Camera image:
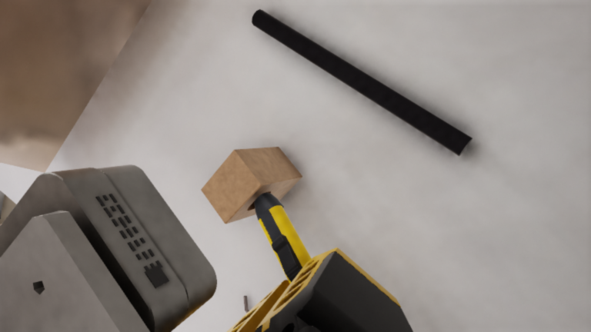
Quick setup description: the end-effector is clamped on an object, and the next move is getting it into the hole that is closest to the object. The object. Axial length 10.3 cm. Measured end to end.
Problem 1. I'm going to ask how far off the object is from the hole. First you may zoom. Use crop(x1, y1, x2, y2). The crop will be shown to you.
crop(220, 130, 350, 260)
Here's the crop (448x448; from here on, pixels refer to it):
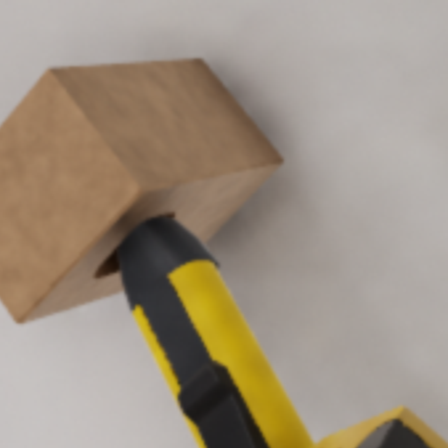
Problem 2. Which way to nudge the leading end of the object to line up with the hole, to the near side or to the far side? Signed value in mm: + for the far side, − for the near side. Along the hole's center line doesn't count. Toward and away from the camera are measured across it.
9.6
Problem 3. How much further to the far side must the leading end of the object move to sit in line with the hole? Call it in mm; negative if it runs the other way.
9.6
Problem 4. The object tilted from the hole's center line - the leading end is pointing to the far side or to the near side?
Far side
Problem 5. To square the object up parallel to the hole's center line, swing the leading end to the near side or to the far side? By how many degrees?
10° to the near side
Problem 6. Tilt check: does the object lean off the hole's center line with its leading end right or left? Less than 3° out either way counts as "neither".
Right
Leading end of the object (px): [145, 233]
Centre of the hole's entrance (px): [134, 245]
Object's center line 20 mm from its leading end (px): [205, 345]
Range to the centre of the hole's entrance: 21.3 cm
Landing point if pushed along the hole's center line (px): [137, 222]
